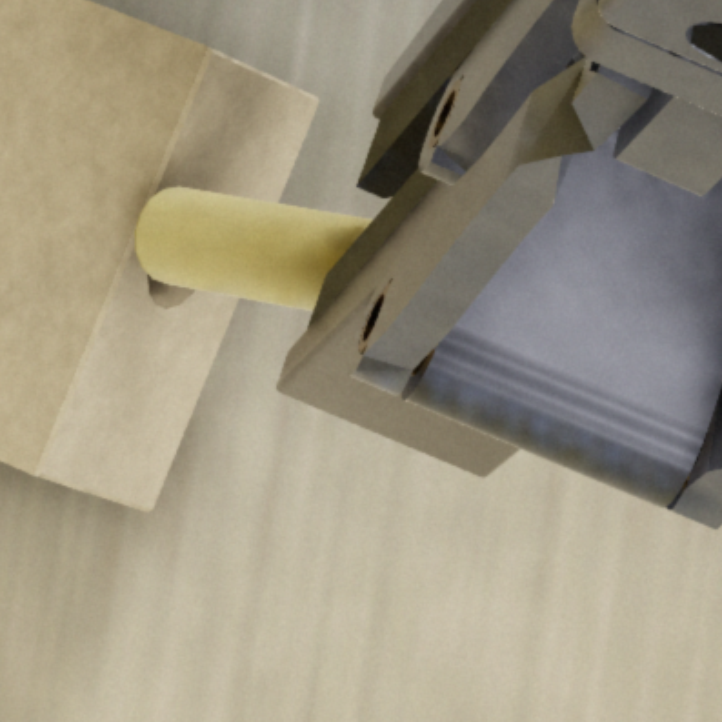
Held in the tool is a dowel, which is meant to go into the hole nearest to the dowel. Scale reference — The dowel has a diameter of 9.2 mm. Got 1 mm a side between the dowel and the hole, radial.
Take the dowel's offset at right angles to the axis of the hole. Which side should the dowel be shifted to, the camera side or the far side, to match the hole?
The far side, 8.1 mm.

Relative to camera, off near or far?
Near

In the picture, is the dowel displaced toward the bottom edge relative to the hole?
No

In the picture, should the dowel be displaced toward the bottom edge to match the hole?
Yes

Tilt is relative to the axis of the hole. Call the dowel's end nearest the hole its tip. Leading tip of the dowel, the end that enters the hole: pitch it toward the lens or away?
Toward the lens

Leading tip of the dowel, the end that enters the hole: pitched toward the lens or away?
Away

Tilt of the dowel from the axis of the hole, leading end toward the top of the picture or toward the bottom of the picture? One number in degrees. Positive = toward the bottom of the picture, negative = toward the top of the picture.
8

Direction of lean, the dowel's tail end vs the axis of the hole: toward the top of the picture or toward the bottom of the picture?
Up
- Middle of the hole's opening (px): [183, 254]
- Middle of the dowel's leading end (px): [169, 234]
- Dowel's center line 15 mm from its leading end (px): [272, 253]
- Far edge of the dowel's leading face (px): [204, 246]
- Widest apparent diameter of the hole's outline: 115 px
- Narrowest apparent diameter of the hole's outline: 58 px
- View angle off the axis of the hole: 59 degrees
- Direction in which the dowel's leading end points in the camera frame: [-0.62, -0.14, 0.77]
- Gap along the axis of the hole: 2.6 mm
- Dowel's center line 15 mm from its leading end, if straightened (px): [295, 286]
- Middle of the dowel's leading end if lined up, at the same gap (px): [204, 262]
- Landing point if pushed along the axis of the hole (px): [148, 225]
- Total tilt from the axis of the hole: 21 degrees
